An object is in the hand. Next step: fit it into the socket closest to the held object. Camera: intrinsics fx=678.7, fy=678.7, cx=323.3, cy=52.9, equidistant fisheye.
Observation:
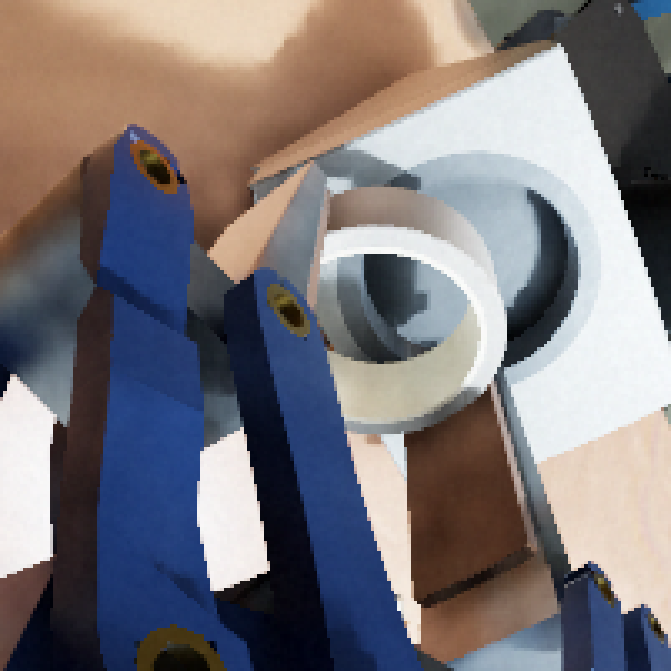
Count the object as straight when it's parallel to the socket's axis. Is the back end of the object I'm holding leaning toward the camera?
No.

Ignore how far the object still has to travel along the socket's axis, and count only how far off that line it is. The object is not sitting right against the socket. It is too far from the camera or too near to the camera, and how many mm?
Too near to the camera, by 3.6 mm.

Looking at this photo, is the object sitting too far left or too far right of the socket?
It's sitting too far left.

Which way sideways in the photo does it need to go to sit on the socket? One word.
right
